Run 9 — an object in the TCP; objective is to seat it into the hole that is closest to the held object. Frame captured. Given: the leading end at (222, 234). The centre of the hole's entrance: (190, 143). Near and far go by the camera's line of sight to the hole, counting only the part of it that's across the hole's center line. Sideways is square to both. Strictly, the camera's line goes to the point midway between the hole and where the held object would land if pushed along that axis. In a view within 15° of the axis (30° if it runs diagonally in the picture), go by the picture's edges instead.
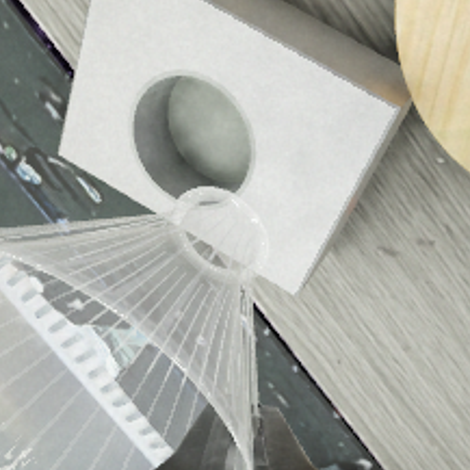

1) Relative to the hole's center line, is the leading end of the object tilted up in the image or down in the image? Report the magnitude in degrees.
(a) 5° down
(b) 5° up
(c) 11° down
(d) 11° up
b
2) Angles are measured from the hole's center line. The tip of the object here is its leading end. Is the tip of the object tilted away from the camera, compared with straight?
No
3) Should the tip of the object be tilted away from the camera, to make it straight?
Yes
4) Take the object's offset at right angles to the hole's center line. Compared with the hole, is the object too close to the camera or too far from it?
Too close
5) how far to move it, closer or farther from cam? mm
farther, 9.6 mm
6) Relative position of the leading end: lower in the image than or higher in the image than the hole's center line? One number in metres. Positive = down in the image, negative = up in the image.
0.0292
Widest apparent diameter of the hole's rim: 137 px
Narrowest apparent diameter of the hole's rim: 110 px
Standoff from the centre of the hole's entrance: 0.0305 m
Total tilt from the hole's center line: 8°
